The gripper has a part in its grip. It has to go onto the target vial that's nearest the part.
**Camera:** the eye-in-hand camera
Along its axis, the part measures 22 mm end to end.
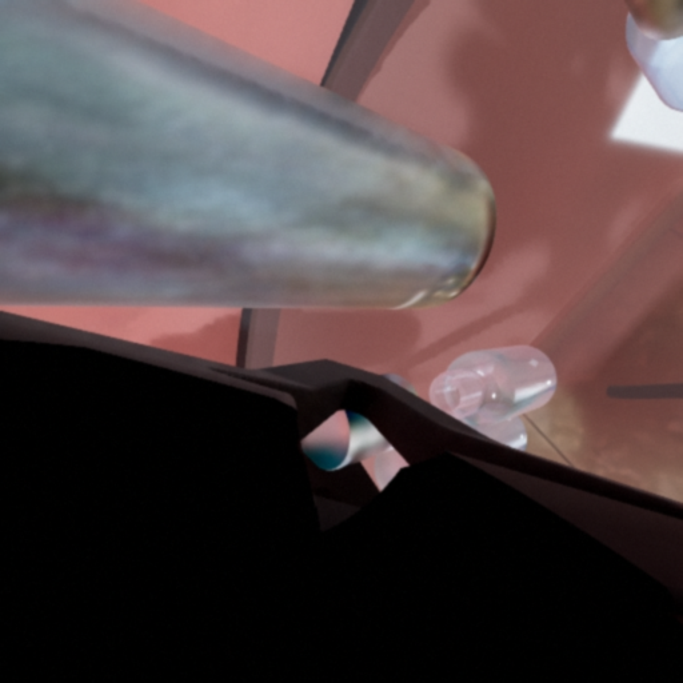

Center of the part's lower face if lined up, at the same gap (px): [377, 413]
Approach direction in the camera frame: [0.72, -0.05, 0.69]
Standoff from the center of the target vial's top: 29.6 mm
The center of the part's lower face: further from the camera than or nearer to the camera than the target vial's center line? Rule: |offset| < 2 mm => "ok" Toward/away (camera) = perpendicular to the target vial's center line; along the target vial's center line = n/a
Nearer
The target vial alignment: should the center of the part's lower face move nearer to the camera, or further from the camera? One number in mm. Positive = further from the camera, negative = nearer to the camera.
4.8
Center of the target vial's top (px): [446, 396]
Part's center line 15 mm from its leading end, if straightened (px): [345, 421]
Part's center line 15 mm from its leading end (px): [345, 421]
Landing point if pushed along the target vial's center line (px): [461, 392]
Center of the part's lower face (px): [392, 409]
